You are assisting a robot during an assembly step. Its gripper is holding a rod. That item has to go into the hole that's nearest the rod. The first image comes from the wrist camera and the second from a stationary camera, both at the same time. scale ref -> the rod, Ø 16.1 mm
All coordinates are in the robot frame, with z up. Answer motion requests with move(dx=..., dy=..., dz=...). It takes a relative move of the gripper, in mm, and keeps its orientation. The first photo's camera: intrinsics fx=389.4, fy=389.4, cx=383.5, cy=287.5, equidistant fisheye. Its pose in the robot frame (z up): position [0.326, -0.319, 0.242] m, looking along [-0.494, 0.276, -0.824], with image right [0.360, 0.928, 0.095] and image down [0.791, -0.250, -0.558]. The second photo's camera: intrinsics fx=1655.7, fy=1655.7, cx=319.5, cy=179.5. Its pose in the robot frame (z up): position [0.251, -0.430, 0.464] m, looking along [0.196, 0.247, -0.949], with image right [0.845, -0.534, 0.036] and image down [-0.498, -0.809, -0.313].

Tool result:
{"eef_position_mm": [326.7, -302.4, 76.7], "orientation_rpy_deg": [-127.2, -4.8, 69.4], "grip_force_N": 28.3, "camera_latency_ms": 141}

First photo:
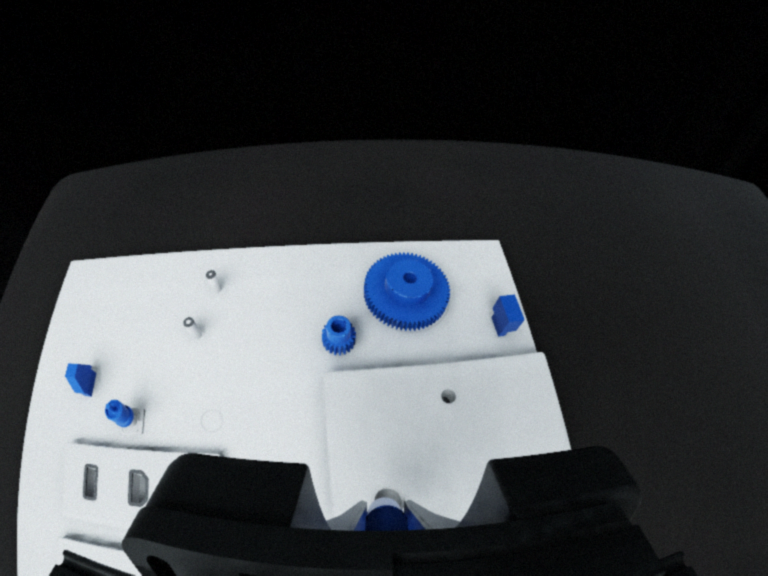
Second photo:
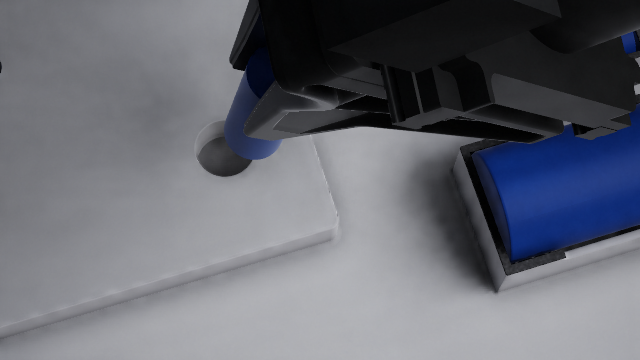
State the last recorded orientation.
[-127.2, -4.8, 69.4]
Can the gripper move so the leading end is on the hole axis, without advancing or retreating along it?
move(dx=-4.9, dy=7.6, dz=0.0)
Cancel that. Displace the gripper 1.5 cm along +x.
move(dx=15.0, dy=0.0, dz=0.0)
